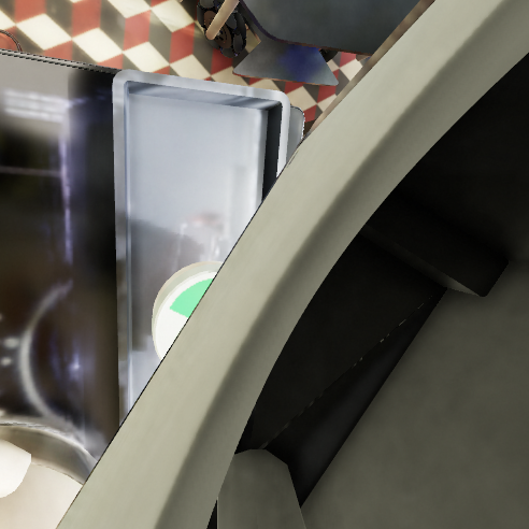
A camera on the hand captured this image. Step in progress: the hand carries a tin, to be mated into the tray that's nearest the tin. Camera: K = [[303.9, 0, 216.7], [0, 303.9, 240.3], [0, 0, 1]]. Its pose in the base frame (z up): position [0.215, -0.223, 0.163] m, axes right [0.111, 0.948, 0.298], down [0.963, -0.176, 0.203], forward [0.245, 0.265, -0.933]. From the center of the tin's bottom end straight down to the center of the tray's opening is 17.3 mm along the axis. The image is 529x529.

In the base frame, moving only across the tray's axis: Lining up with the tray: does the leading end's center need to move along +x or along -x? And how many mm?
4 mm +x

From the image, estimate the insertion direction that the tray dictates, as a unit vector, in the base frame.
[0.00, 0.00, -1.00]

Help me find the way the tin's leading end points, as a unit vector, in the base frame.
[-0.01, 0.02, -1.00]

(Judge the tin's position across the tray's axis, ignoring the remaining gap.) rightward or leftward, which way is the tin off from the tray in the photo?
leftward

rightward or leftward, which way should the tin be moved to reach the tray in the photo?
rightward

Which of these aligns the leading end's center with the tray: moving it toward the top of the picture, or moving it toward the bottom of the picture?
down

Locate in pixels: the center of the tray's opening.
(201, 305)

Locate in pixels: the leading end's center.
(206, 312)

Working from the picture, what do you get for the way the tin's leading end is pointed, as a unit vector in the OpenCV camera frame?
[-0.28, -0.22, 0.94]

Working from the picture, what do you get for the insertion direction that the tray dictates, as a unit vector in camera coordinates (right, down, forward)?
[-0.30, -0.20, 0.93]

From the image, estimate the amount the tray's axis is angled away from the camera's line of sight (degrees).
28

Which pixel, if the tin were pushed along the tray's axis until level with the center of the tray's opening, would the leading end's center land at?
(199, 299)

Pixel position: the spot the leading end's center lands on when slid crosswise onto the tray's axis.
(209, 318)
